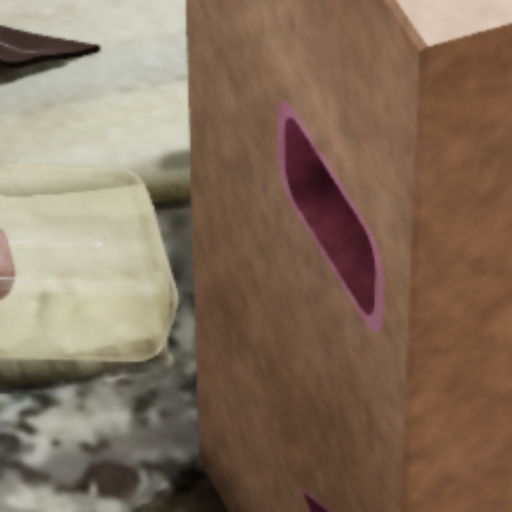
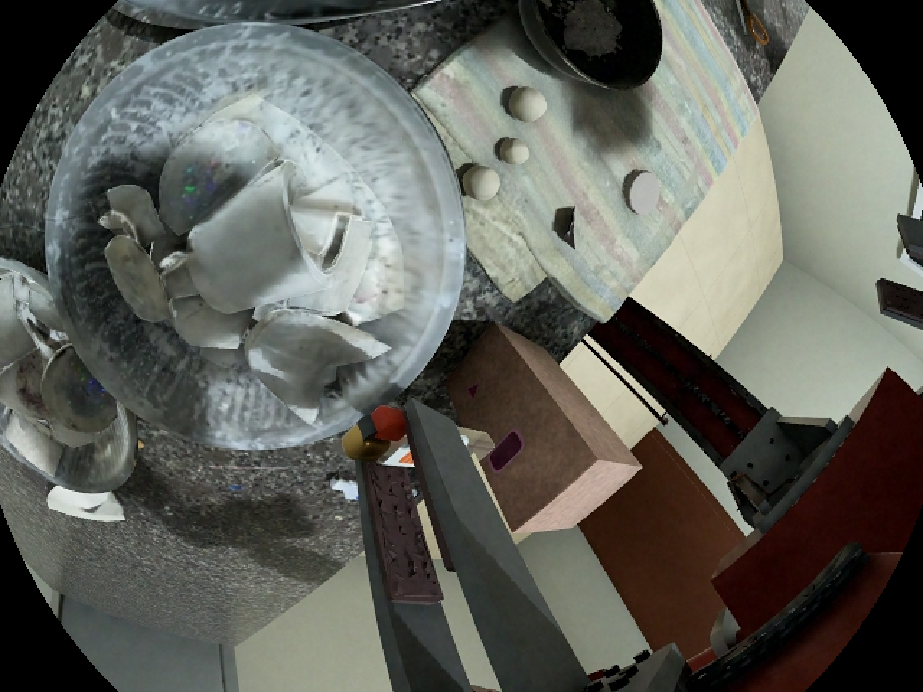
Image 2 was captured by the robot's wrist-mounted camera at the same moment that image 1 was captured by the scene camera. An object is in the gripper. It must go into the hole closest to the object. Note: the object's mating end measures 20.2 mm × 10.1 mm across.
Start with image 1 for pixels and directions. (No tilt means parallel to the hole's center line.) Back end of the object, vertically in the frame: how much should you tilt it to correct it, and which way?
18°, down
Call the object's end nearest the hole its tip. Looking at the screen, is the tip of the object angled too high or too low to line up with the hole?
Too low
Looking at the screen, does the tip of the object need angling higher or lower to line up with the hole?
Higher
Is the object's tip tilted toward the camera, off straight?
No.
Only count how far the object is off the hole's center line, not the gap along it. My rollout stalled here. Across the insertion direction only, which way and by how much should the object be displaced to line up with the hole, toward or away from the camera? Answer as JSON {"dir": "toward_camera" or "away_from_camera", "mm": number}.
{"dir": "away_from_camera", "mm": 2.7}
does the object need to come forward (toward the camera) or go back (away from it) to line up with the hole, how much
back, 2.7 mm
